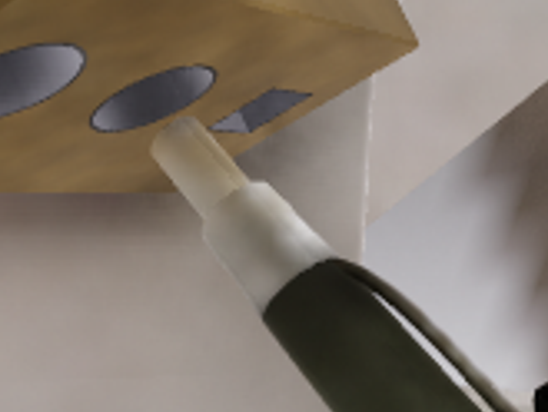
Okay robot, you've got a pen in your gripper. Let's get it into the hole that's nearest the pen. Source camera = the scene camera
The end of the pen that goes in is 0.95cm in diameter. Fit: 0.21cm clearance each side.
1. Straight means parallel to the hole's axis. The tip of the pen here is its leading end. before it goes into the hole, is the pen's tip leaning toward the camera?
no
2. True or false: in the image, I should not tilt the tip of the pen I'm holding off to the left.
True
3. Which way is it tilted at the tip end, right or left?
left
